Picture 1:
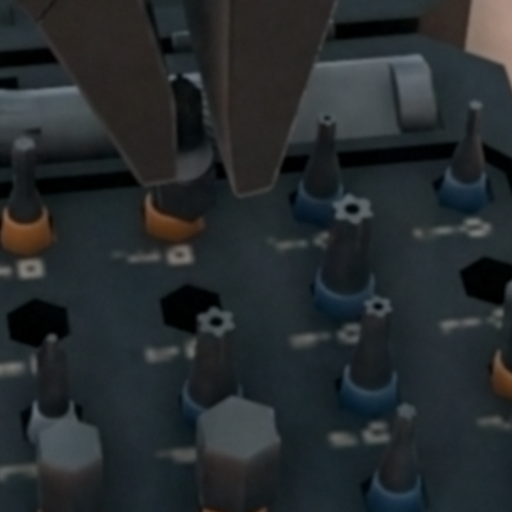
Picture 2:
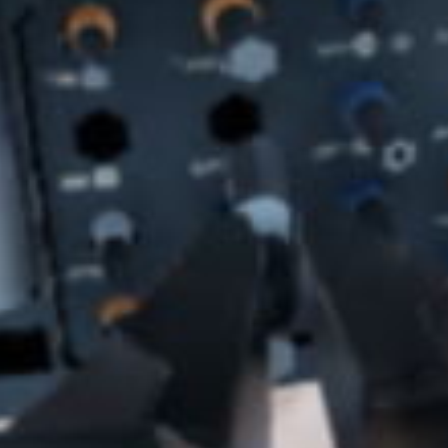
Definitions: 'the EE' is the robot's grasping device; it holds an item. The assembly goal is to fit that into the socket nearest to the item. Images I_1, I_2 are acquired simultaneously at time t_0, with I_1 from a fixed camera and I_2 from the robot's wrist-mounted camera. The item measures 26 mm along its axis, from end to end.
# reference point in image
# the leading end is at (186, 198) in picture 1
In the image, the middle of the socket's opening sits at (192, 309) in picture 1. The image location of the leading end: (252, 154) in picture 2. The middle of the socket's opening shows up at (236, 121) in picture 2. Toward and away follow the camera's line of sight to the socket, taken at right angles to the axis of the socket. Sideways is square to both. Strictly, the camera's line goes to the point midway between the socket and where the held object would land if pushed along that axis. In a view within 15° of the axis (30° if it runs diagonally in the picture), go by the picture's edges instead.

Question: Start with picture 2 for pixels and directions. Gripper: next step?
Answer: Tilt the item's tail end 9° right and 14° closer to the camera, pivoting on its leading end. Move the item 0.32 cm farther from the camera. Then guide it straight in.
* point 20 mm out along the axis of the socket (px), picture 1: (196, 187)
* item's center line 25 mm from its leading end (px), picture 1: (180, 84)
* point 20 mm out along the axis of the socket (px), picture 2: (266, 197)
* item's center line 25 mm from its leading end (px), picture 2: (278, 326)
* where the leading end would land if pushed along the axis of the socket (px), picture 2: (230, 100)
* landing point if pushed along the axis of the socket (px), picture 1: (183, 289)
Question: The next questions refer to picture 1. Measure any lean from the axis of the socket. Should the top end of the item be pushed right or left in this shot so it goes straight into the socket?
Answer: Right.
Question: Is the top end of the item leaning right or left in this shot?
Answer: Left.
